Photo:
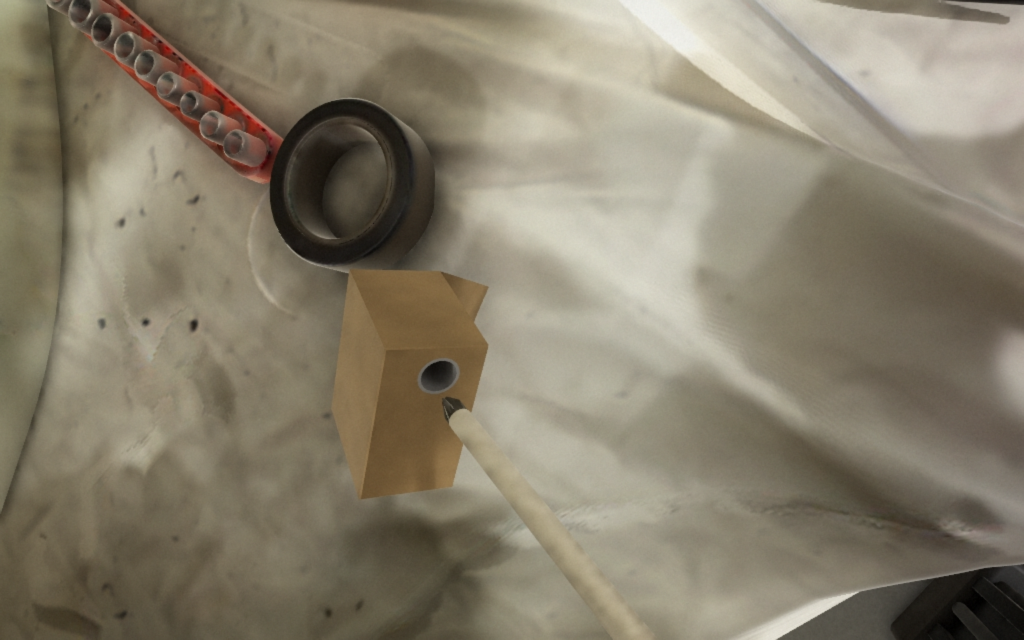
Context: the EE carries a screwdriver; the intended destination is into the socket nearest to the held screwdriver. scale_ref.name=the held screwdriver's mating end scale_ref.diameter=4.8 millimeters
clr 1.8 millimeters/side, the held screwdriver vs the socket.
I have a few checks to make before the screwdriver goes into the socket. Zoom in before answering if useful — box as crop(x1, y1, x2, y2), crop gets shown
crop(290, 260, 570, 540)
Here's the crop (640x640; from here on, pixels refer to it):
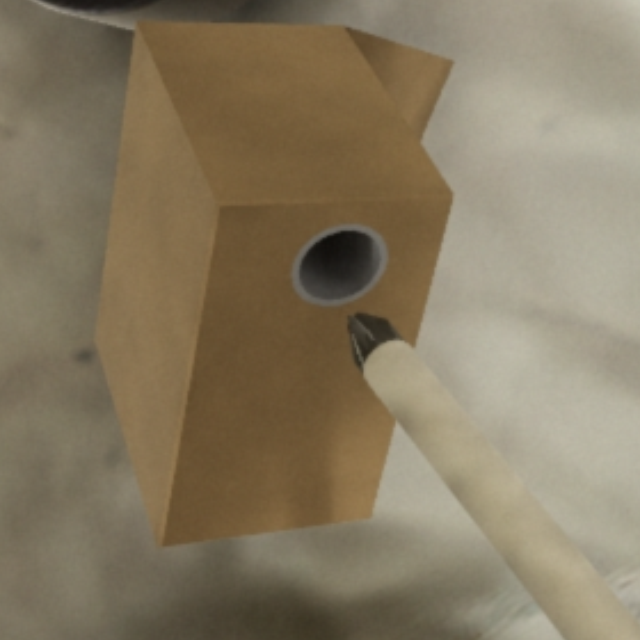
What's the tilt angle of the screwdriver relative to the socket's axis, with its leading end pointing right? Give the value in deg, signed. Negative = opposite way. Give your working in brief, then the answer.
Leading end at [353, 318]
30 mm back along its center line: [526, 538]
If it were straight, that would be at [481, 569]
The difference has a component of 54.9 px right
At about 13.57 px/mm, that's 54.9 / 13.57 = 4.0 mm
Its tail end leans asin(4.0 / 30) = 8° that way, so its leading end points left
Final answer: -8
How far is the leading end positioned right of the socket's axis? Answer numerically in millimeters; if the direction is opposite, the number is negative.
-1.2
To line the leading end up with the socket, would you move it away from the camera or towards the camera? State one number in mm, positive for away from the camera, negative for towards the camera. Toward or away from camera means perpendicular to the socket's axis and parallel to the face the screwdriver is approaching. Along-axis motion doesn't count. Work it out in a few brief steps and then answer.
Leading end at [353, 318], socket at [340, 265]
Gap along the axis ≈ 13.2 mm
Pushed straight in, it lands at [309, 233]
Its miss has a component of 42.8 px towards the camera
Scale that way ≈ 7.79 px/mm
Offset = 42.8 / 7.79 = 5.5 mm
Final answer: 5.5
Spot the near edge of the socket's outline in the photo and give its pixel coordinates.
[325, 236]
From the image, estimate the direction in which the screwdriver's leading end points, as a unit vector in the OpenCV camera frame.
[-0.51, -0.46, 0.73]
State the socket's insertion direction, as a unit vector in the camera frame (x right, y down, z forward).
[-0.39, -0.53, 0.75]
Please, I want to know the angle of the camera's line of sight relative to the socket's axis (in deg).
42
